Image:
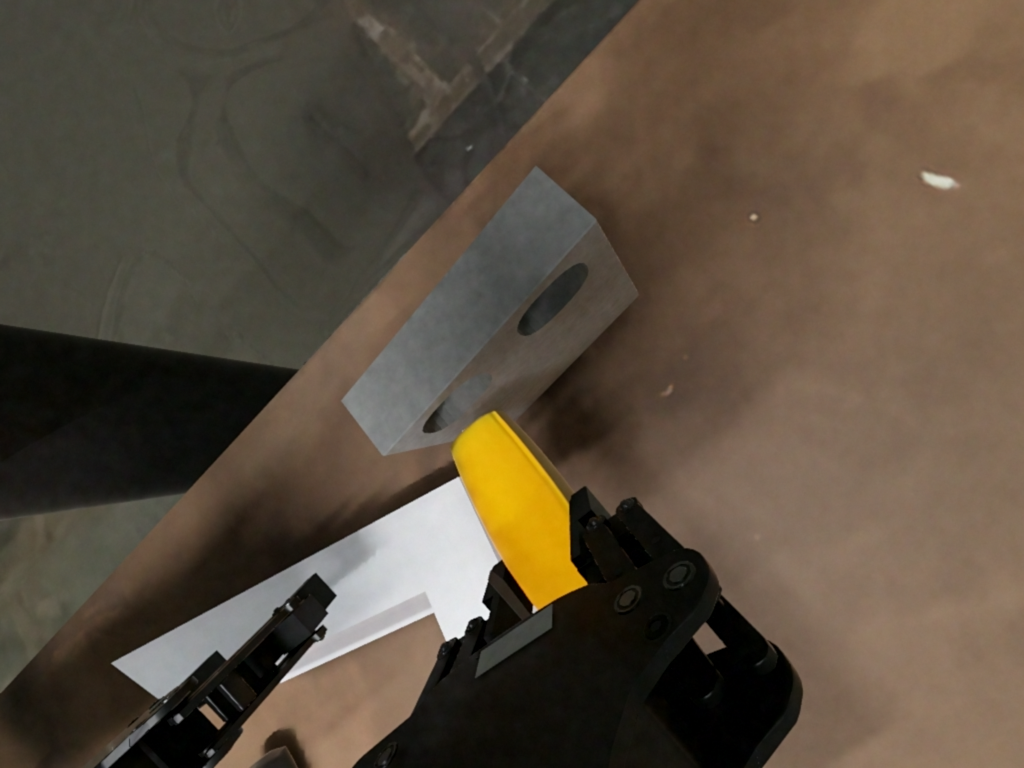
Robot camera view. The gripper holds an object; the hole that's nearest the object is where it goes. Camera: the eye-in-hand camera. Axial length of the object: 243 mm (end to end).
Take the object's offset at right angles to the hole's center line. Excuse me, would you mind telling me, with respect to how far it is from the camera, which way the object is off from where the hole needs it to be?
Too far from the camera
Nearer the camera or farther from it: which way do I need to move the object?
Nearer the camera.
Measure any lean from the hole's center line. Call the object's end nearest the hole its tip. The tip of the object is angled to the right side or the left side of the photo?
It is angled to the right side.
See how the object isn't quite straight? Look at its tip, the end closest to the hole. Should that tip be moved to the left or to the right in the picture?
Left
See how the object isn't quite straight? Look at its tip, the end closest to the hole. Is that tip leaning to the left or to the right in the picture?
Right
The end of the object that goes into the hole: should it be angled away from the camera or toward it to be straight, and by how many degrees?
Toward the camera, 8.3°
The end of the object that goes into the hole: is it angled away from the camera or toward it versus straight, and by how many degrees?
Away from the camera, 8.3°
